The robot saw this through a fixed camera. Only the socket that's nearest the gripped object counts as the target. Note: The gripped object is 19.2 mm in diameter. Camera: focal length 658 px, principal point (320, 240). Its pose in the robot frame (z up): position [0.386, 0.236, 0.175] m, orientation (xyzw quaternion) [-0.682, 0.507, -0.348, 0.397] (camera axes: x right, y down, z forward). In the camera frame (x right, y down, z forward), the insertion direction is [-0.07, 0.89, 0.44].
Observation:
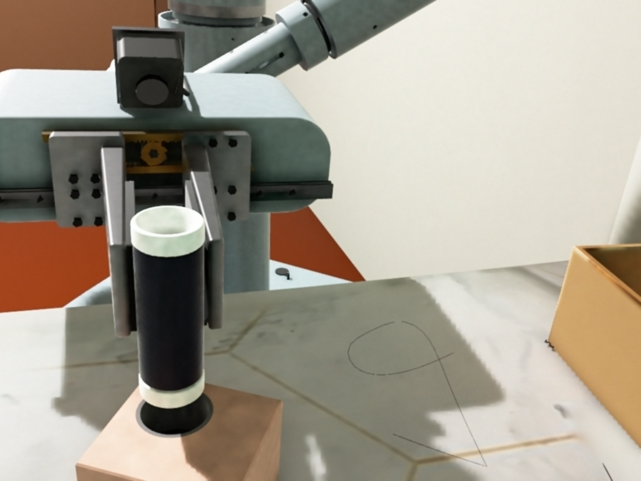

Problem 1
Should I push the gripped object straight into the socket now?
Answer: Not yet. Shift the gripped object 2.0 mm toward the camera. Then guide it straight in.
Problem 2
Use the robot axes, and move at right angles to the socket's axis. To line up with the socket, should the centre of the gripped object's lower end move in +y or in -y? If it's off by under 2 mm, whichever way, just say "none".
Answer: none
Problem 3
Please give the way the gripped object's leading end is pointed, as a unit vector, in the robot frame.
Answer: [0.02, 0.02, -1.00]
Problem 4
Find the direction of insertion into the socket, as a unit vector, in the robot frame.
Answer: [0.00, 0.00, -1.00]
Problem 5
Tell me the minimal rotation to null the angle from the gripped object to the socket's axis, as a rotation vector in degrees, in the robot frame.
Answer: [-1, 1, 0]
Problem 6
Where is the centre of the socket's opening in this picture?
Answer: (174, 410)
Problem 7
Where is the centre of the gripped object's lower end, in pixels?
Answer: (172, 387)
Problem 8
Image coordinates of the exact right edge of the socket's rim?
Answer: (208, 407)
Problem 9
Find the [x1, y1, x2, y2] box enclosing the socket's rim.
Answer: [140, 389, 208, 434]
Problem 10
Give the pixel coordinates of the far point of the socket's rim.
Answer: (174, 389)
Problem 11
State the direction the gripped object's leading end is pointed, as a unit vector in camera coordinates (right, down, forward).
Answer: [-0.08, 0.88, 0.46]
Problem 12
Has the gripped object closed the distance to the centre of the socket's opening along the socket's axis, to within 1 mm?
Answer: no
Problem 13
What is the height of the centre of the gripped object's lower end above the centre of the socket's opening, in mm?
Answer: 7.5
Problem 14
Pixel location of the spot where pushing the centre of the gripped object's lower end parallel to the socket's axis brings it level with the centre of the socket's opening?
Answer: (172, 406)
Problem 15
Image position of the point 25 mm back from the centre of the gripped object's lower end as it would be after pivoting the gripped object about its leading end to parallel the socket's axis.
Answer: (170, 318)
